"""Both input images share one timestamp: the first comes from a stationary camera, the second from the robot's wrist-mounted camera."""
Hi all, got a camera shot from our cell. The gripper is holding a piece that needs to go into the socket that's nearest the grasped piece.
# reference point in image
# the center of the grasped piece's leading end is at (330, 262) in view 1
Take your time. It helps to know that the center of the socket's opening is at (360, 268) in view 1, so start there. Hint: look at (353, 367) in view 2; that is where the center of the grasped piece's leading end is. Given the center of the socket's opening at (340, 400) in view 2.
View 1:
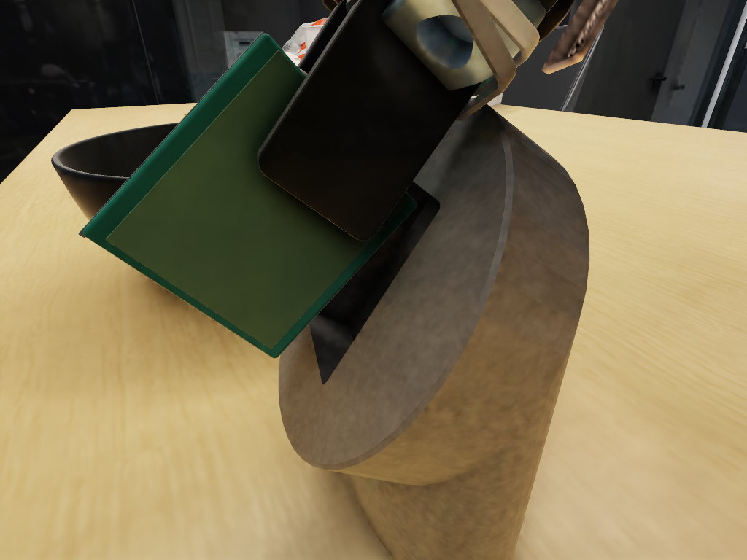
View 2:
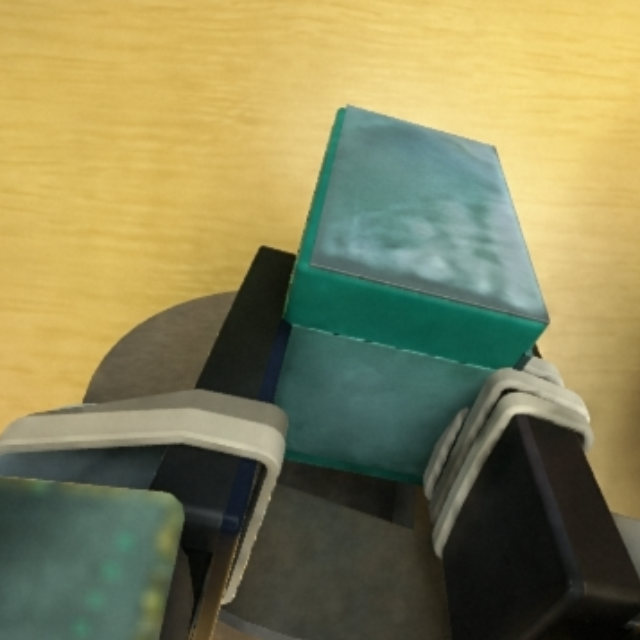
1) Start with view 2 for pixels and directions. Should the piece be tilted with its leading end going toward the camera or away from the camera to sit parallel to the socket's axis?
Toward
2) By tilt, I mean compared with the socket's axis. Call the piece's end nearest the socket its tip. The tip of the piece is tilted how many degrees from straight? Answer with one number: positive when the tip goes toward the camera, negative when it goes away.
-16.3°
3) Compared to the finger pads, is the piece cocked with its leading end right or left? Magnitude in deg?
Right, 1.3 deg
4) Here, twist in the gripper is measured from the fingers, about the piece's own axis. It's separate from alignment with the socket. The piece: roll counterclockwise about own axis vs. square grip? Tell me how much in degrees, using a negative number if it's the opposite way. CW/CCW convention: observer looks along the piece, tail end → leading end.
+0.8
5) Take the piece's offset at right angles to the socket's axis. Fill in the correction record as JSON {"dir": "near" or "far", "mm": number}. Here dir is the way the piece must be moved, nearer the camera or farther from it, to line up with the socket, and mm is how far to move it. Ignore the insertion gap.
{"dir": "near", "mm": 1.8}
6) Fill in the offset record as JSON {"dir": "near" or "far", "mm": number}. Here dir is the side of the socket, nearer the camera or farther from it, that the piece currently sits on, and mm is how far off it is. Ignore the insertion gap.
{"dir": "far", "mm": 1.8}
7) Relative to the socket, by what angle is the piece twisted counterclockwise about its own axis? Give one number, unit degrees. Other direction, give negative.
+9.3
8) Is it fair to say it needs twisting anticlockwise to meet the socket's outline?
No
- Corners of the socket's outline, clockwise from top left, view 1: (392, 165), (443, 203), (323, 387), (305, 310)
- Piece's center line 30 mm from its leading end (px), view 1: (212, 159)
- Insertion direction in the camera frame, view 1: [0.82, 0.36, 0.44]
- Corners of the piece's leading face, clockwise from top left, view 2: (298, 277), (421, 306), (428, 491), (253, 457)
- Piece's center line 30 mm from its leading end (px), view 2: (406, 234)
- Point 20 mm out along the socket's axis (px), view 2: (372, 305)
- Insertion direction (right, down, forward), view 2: [-0.28, 0.87, 0.41]
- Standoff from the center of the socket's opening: 6.4 mm
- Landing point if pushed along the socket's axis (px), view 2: (344, 395)
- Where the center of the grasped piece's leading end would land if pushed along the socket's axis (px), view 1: (355, 273)
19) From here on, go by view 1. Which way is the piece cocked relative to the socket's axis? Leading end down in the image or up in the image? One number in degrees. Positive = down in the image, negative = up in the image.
+16.0
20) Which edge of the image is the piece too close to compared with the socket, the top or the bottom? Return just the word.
bottom
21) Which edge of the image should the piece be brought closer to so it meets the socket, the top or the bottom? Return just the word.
top
